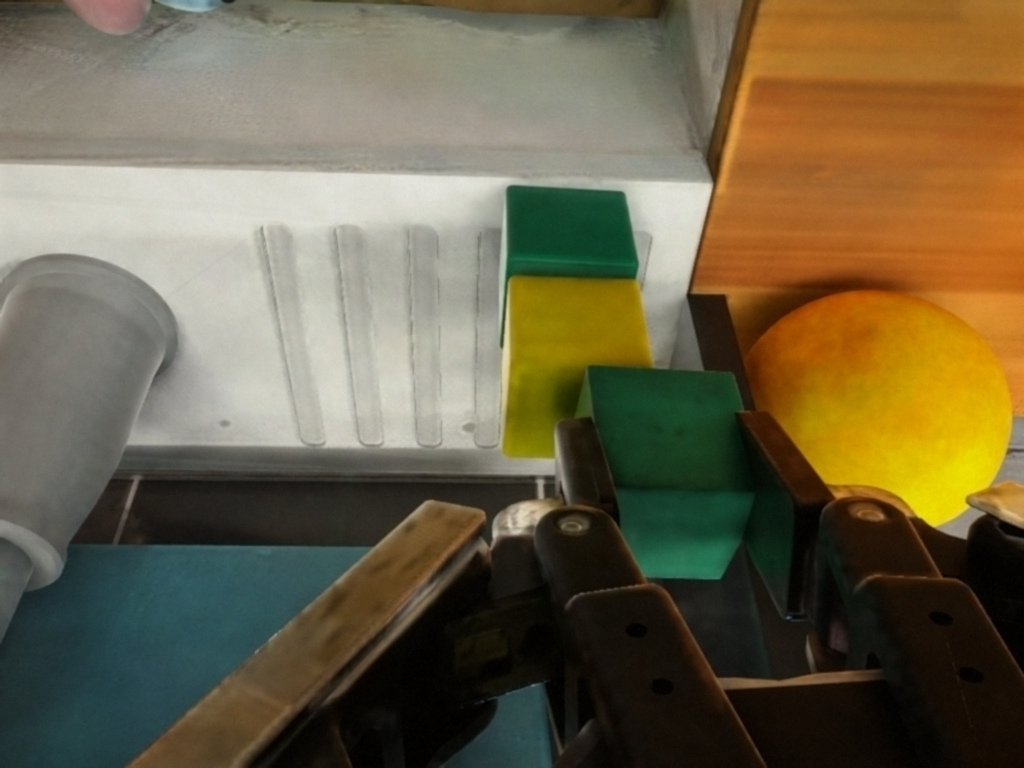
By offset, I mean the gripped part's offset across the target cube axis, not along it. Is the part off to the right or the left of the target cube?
It's off to the right.
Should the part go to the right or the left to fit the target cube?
It should go to the left.
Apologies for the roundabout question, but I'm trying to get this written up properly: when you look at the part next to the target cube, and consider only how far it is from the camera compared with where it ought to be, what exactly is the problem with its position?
It's too close to the camera
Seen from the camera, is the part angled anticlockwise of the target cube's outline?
No
